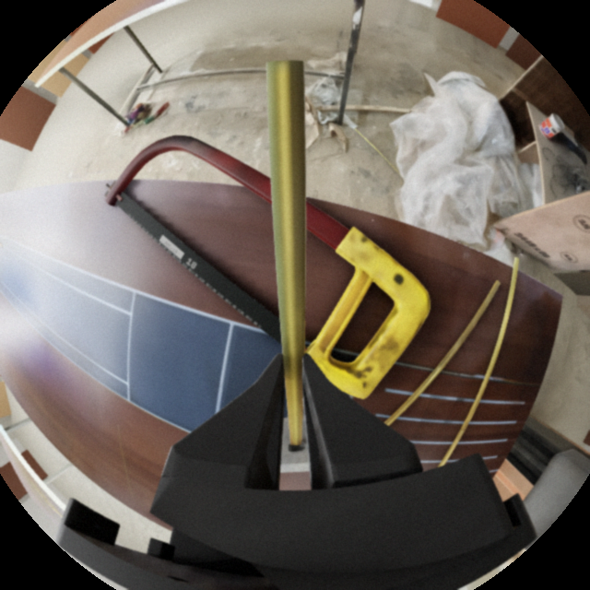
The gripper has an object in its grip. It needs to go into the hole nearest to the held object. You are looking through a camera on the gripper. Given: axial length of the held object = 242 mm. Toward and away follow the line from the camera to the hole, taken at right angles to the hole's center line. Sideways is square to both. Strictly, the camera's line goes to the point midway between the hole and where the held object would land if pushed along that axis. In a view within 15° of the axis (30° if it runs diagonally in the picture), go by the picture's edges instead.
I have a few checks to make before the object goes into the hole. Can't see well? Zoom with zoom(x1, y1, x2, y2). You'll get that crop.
zoom(250, 370, 350, 470)
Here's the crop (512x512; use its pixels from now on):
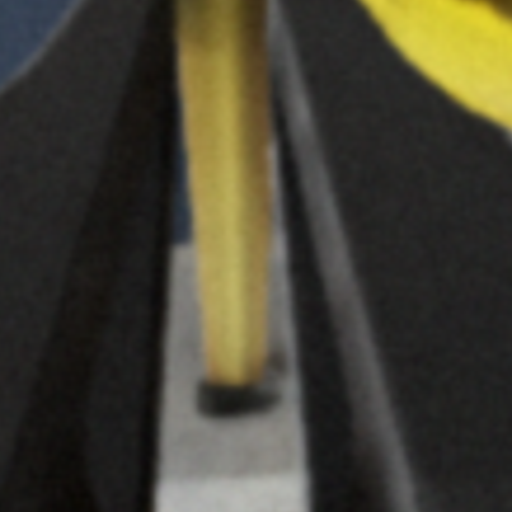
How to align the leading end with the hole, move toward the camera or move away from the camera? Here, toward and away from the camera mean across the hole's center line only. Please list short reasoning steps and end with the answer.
Leading end at [235, 372], hole at [238, 392]
Gap along the axis ≈ 1.9 mm
Pushed straight in, it lands at [238, 377]
Its miss has a component of 14.0 px away from the camera
Scale that way ≈ 4.58 px/mm
Offset = 14.0 / 4.58 = 3.1 mm
=> toward
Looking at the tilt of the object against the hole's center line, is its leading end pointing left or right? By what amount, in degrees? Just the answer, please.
7° left
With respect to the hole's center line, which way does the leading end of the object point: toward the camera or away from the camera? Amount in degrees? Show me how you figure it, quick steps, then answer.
Leading end at [235, 372]
50 mm back along its center line: [231, 269]
If it were straight, that would be at [160, 217]
The difference has a component of 68.2 px toward the camera
At about 5.22 px/mm, that's 68.2 / 5.22 = 13.1 mm
Its back end leans asin(13.1 / 50) = 15° that way, so its leading end points away from the camera
=> 15° away
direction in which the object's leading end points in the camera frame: [0.01, 0.80, 0.59]
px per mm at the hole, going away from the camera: 4.6
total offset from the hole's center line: 3.3 mm
